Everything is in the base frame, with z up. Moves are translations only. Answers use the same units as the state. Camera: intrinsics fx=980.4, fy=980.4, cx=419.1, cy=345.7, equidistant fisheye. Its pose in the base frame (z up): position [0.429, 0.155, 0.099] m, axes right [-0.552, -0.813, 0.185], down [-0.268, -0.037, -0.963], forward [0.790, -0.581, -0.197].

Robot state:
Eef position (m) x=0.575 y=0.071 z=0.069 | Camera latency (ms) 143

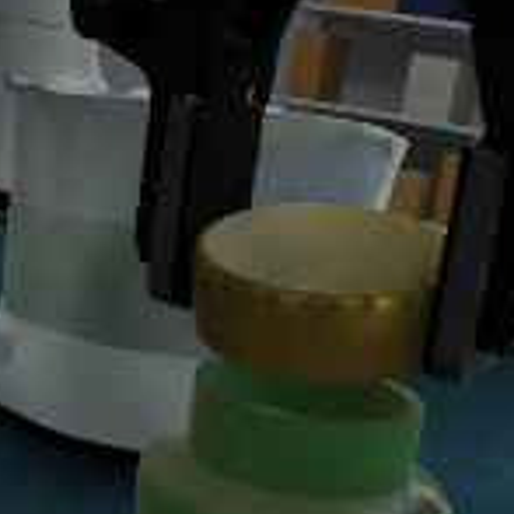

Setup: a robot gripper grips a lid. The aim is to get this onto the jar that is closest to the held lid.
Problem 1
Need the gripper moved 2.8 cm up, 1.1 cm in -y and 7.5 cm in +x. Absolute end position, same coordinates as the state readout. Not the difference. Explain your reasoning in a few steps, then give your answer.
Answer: Now at x=0.575 y=0.071 z=0.069
Move by x=0.075 y=-0.011 z=0.028
x: 0.575 + 0.075 = 0.650
y: 0.071 - 0.011 = 0.060
z: 0.069 + 0.028 = 0.097
So: x=0.650 y=0.060 z=0.097

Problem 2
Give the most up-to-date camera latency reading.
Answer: 143 ms
